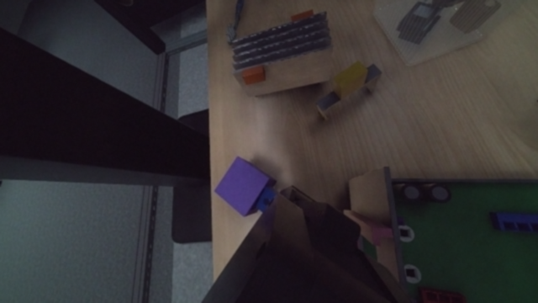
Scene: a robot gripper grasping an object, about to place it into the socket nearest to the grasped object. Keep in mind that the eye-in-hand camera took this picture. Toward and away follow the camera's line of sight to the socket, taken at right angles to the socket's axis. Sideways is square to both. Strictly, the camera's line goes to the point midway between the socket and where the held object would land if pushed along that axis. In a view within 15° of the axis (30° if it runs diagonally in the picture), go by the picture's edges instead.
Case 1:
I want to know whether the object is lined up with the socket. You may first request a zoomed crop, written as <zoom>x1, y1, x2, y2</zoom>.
<zoom>210, 150, 310, 250</zoom>
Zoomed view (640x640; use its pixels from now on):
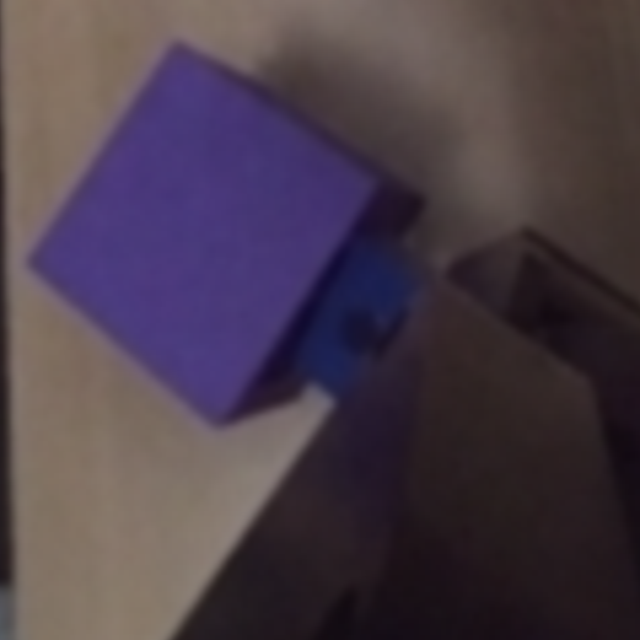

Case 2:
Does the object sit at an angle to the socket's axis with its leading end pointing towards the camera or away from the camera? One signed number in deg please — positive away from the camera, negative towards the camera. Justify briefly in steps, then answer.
If it were straight, the object would be seen about 77° from end-on
It's seen about 63° from end-on
Its rear end leans 77 - 63 = 14° towards the camera, so its leading end points away from the camera
So: 14

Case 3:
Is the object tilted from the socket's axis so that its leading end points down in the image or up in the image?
up

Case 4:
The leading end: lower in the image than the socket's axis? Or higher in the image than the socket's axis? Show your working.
Leading end at (343, 296), socket at (321, 307)
Gap along the axis ≈ 2.0 mm
Pushed straight in, it lands at (334, 289)
Its miss has a component of 21.5 px up in the image
Scale that way ≈ 5.87 px/mm
Offset = 21.5 / 5.87 = 3.7 mm
So: higher

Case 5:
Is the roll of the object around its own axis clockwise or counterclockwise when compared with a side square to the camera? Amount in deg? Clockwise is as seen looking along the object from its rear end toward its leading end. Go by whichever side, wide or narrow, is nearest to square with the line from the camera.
26° counterclockwise
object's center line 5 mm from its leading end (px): (362, 313)
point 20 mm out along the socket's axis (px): (413, 378)
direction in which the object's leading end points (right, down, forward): [-0.69, -0.44, 0.57]
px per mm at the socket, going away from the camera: 1.4
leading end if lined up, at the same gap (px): (330, 313)
